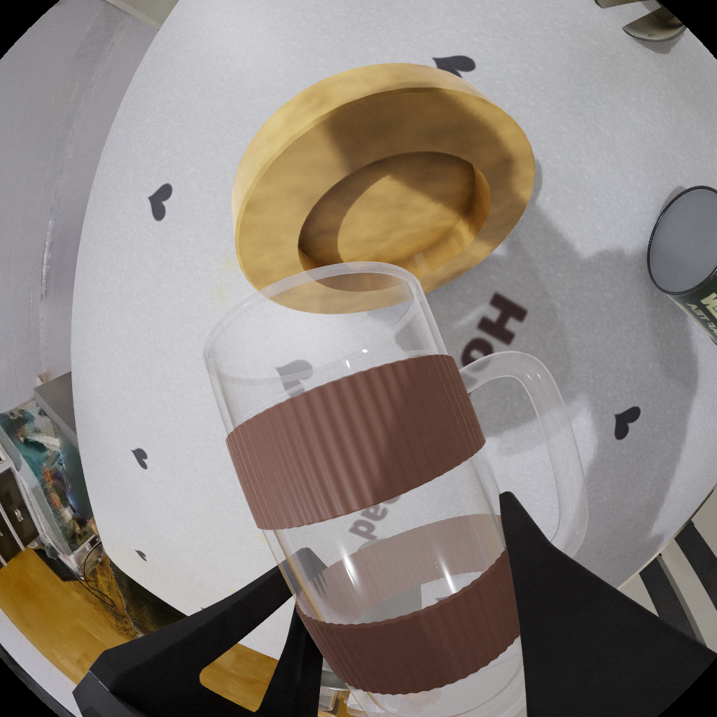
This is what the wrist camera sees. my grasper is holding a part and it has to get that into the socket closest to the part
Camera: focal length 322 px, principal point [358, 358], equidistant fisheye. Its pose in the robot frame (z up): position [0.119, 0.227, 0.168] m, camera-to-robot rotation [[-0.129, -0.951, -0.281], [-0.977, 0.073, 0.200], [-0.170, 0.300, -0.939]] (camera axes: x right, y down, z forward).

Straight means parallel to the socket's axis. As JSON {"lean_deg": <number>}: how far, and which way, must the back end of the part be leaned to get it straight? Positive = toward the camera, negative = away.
{"lean_deg": 2}

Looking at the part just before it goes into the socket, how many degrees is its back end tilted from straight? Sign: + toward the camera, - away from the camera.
-2°

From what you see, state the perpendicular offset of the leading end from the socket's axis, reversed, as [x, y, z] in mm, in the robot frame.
[7.1, -36.4, -8.4]

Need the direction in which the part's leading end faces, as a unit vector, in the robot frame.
[0.82, 0.34, -0.47]

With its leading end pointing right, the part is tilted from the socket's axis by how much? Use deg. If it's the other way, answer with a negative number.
-4

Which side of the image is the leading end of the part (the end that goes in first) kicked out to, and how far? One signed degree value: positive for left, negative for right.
4°

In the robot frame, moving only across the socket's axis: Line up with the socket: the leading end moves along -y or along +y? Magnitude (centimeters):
-y, 3.64 cm

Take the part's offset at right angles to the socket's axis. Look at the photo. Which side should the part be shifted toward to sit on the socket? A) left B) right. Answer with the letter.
B

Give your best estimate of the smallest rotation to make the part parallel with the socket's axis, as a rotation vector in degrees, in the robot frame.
[-2, 2, -3]
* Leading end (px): [315, 333]
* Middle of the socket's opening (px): [400, 234]
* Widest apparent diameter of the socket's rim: 203 px
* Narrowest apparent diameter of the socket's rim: 124 px
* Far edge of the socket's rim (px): [405, 283]
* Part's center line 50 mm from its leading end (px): [372, 486]
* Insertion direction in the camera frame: [-0.29, -0.91, 0.31]
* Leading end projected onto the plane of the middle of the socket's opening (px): [298, 268]
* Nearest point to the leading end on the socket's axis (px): [428, 296]
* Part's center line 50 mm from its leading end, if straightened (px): [361, 491]
